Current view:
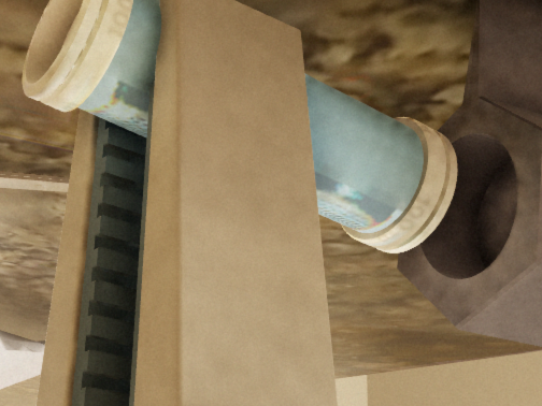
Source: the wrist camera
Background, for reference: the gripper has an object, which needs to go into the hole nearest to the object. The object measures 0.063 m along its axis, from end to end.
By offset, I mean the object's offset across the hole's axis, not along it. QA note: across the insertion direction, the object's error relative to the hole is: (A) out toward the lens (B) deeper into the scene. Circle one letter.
B

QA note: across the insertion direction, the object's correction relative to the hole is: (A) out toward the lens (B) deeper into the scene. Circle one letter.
A

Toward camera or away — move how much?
7.1 mm toward the camera.

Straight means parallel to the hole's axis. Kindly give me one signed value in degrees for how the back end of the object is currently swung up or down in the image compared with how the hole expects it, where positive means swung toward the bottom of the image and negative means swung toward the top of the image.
-9°

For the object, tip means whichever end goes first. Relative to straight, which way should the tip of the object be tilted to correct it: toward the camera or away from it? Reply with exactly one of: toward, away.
toward
